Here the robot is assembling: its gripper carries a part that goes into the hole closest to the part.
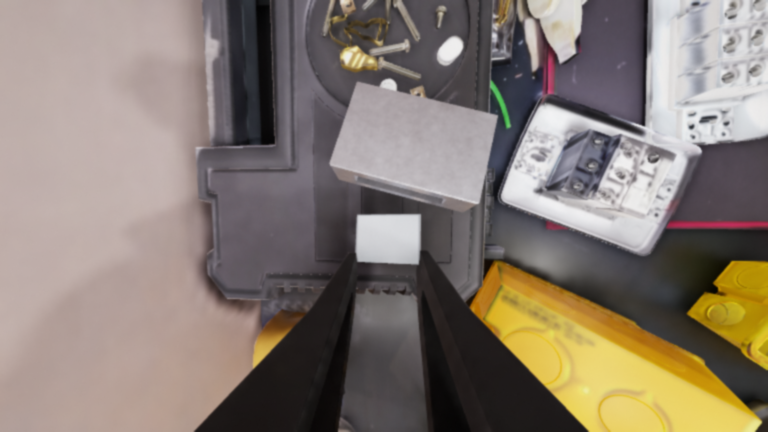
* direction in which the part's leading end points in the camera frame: [0.03, -0.99, 0.14]
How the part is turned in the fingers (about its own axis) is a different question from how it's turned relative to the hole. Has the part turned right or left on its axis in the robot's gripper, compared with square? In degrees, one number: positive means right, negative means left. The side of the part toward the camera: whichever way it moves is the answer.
-14.3
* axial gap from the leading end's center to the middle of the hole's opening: 5.7 mm
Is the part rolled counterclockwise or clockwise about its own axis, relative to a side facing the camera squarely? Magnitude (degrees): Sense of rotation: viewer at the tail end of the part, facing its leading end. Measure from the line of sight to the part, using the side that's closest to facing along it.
12.8 degrees counterclockwise
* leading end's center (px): x=388, y=214
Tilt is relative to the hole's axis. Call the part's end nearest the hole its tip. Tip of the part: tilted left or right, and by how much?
Left by 14.0°
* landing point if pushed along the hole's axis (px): x=391, y=202
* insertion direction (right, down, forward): [0.27, -0.95, 0.16]
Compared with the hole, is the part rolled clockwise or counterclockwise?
counterclockwise
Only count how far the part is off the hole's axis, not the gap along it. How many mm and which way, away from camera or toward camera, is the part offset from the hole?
20.9 mm away from the camera.
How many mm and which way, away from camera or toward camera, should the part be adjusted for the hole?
20.9 mm toward the camera.
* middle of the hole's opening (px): x=399, y=190
